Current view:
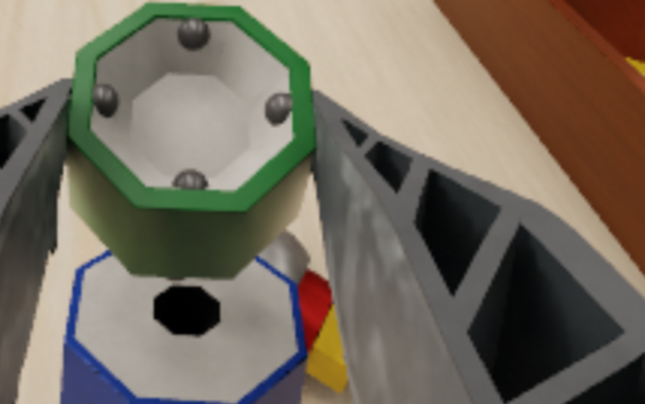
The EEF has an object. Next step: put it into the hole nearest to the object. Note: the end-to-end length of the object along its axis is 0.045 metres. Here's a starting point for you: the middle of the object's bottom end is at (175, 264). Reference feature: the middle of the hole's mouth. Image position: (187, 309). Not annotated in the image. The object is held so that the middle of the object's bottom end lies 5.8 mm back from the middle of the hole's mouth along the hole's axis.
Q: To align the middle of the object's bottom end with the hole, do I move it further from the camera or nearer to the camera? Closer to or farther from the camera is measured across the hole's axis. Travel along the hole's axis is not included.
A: Nearer
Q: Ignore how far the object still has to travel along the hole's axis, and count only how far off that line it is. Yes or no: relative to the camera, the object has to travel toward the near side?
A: Yes
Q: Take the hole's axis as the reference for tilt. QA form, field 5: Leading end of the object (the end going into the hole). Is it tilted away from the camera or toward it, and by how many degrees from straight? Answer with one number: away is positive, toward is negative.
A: 24°
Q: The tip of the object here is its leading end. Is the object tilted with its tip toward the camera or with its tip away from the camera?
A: It's tilted 24° with its tip away from the camera.
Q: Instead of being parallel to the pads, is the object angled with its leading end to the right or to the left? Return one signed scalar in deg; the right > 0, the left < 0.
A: 0
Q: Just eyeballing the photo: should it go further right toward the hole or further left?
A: It should go further right.
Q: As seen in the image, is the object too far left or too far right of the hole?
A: Too far left
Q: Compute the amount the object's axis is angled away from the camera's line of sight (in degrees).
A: 25°
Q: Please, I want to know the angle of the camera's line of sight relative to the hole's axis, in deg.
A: 47°
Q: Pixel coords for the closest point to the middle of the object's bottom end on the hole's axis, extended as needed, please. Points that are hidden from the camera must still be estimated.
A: (190, 279)
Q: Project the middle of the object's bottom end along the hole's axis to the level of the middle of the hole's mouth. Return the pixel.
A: (171, 294)
